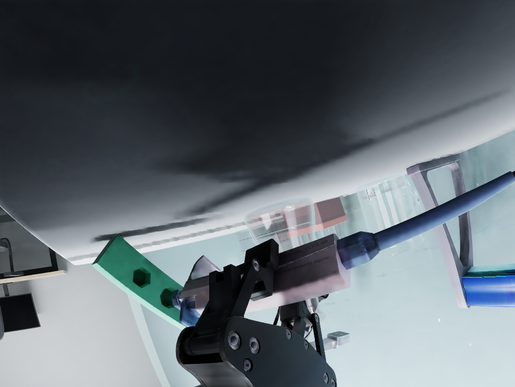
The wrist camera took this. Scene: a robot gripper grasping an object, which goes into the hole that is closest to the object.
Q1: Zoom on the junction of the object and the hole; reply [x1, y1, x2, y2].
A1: [130, 250, 230, 350]
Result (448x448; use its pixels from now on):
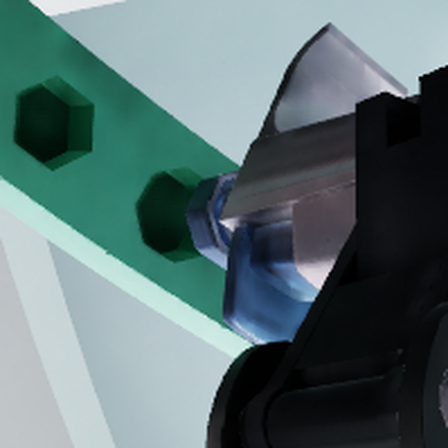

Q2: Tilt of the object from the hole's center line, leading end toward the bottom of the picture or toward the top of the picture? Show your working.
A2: Leading end at (225, 221)
30 mm back along its center line: (330, 201)
If it were straight, that would be at (310, 228)
The difference has a component of 28.2 px toward the top of the picture
At about 5.93 px/mm, that's 28.2 / 5.93 = 4.8 mm
Its tail end leans asin(4.8 / 30) = 9° that way, so its leading end points toward the bottom of the picture
So: down

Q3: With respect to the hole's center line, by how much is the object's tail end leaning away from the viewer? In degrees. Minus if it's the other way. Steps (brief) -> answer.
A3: Leading end at (225, 221)
30 mm back along its center line: (330, 201)
If it were straight, that would be at (310, 228)
The difference has a component of 21.3 px away from the viewer
At about 5.13 px/mm, that's 21.3 / 5.13 = 4.2 mm
Its tail end leans asin(4.2 / 30) = 8° that way, so its leading end points toward the viewer
So: 8

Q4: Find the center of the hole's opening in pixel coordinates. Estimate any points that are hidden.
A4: (180, 214)

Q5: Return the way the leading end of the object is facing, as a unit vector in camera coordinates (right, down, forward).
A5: [-0.79, 0.40, 0.46]

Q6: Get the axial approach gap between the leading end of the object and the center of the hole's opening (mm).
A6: 23.5 mm

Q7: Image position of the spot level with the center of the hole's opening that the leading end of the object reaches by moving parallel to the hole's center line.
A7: (172, 216)
